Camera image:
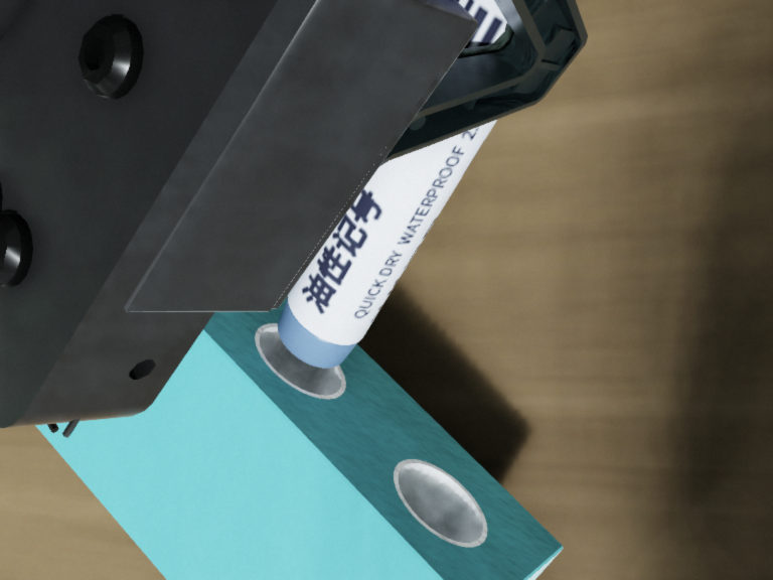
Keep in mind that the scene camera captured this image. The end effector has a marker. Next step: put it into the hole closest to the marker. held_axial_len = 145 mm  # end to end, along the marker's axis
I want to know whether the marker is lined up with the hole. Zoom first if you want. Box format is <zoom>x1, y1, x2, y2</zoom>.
<zoom>220, 100, 570, 450</zoom>
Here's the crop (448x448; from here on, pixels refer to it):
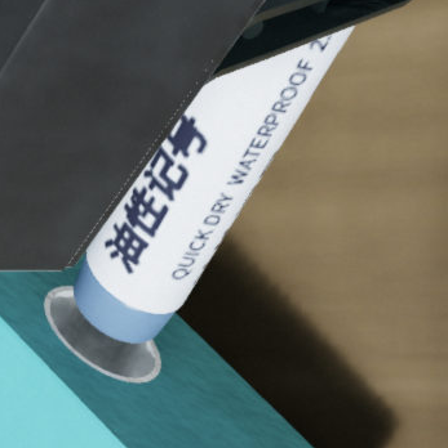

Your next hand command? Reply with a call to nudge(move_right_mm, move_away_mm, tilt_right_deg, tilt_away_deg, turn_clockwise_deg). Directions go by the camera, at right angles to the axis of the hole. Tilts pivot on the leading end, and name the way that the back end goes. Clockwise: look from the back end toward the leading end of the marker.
nudge(0.5, -2.1, 3, 9, 0)
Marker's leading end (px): [115, 308]
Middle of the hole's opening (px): [103, 333]
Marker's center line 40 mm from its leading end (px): [228, 109]
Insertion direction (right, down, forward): [-0.51, 0.75, 0.43]
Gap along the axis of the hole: 3.6 mm
